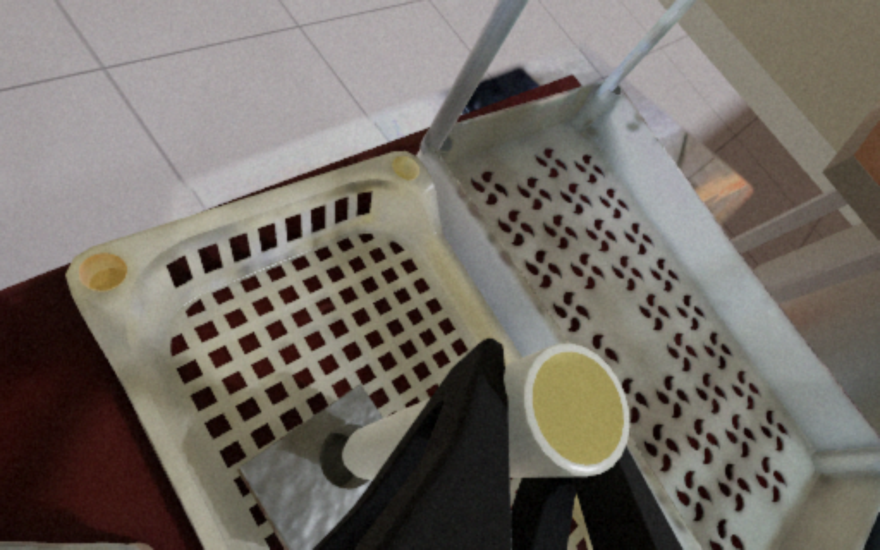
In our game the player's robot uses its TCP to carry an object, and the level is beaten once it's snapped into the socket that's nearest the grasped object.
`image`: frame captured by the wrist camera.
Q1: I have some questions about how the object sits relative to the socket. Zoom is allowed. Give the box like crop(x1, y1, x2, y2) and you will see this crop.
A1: crop(280, 350, 460, 530)
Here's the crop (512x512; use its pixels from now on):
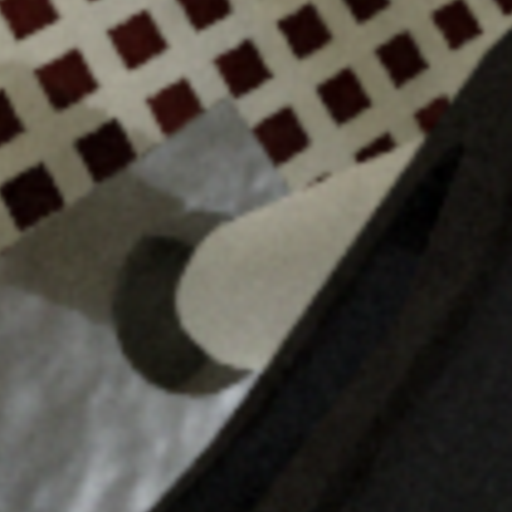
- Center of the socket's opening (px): (200, 300)
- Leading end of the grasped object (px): (227, 296)
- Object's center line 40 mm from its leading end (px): (306, 278)
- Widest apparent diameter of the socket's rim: 189 px
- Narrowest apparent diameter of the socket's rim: 170 px
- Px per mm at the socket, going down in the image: 7.4
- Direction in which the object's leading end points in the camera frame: [-0.38, 0.38, 0.84]

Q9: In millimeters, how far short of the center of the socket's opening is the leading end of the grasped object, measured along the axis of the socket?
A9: Unclear when looking along the axis: roughly 0 to 14 mm. A look from the side would help.
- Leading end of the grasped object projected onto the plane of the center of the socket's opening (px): (222, 297)
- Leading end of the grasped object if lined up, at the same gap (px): (205, 299)

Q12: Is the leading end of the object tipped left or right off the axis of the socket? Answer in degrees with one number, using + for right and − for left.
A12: 0

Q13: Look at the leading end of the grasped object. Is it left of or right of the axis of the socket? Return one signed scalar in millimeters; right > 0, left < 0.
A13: 3.3

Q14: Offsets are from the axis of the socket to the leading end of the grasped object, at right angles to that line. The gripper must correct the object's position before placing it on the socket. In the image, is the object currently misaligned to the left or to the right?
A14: To the right
